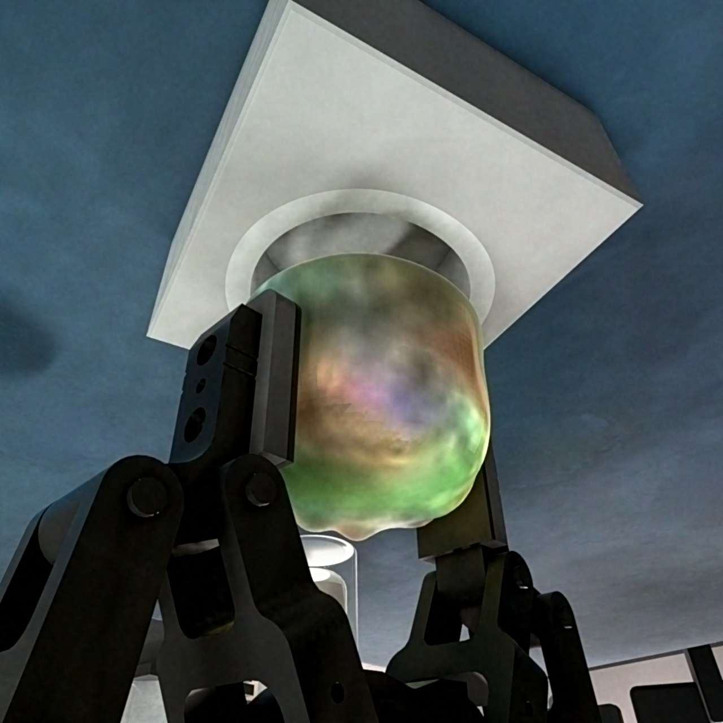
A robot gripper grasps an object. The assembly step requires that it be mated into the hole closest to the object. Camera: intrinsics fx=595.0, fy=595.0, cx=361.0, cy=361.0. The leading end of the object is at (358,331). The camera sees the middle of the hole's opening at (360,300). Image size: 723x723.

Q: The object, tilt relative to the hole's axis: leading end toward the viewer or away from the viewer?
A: Toward
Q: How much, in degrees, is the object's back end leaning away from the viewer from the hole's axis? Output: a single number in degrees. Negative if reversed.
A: 4
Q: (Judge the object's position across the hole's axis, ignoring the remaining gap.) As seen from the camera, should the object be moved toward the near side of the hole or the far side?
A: far
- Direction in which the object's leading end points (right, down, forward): [-0.02, -0.82, 0.57]
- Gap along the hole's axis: 17.6 mm
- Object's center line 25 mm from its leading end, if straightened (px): (359,410)
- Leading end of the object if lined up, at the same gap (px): (361,347)
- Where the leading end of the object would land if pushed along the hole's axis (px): (357,284)
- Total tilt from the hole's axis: 4°
